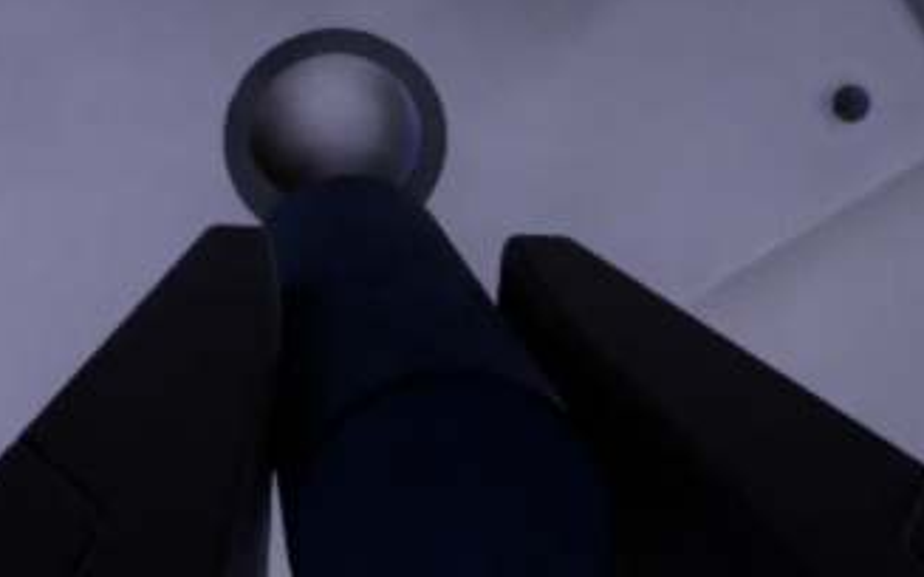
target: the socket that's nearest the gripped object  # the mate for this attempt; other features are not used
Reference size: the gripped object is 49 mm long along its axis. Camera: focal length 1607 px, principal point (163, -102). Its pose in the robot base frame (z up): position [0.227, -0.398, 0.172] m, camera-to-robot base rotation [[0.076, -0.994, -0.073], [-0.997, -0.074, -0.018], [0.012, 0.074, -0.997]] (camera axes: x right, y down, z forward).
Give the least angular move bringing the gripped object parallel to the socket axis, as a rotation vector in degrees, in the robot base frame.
[2, -3, 0]
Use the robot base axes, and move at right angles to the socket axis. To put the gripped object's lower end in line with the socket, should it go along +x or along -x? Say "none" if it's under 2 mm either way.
+x
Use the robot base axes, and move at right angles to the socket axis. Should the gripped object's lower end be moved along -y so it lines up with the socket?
Yes
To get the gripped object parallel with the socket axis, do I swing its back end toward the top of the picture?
No
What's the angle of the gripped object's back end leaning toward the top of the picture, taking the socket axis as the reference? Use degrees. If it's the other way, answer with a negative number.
3
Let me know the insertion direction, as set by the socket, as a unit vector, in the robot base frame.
[0.00, 0.00, -1.00]
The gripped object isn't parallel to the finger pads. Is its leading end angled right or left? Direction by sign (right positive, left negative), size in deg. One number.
0
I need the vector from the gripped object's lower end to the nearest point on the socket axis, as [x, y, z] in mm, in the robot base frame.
[3.7, -2.4, 0.0]
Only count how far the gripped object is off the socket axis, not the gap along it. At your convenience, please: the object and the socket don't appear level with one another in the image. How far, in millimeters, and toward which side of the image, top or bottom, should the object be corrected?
Toward the top, 3.5 mm
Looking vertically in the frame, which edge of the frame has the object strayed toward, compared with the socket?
The bottom edge
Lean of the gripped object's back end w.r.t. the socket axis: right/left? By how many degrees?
1° left
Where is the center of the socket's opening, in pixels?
(335, 139)
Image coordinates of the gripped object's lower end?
(349, 274)
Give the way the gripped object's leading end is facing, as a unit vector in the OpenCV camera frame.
[0.01, -0.02, 1.00]
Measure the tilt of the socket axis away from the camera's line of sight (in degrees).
14
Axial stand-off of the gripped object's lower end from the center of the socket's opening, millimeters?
Can't tell exactly when looking along the axis: roughly 24 to 41 mm. A side view would settle it.
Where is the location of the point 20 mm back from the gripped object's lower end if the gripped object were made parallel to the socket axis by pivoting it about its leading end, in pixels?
(388, 367)
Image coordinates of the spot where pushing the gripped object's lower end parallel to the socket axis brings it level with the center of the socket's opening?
(307, 174)
